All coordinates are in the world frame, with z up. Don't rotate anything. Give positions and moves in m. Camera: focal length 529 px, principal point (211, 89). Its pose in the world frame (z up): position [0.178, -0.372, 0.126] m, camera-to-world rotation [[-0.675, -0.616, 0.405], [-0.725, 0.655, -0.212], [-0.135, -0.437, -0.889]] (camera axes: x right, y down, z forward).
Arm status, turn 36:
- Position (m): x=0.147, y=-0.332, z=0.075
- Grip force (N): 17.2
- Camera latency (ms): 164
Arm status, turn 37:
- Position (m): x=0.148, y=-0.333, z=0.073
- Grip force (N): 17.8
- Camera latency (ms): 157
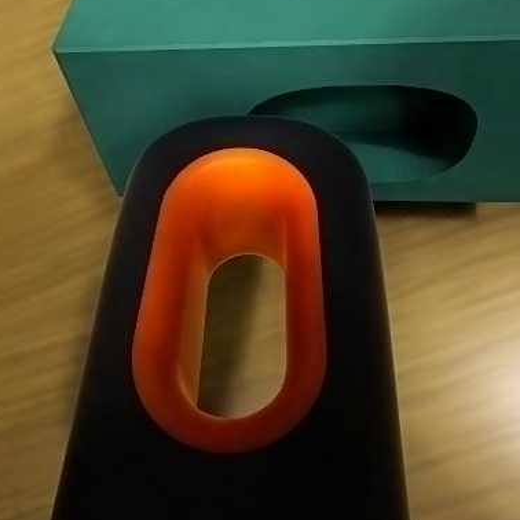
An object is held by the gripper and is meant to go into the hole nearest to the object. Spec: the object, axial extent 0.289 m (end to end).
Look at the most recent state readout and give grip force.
17.8 N
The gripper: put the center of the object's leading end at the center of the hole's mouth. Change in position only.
x=-0.012, y=-0.013, z=-0.002
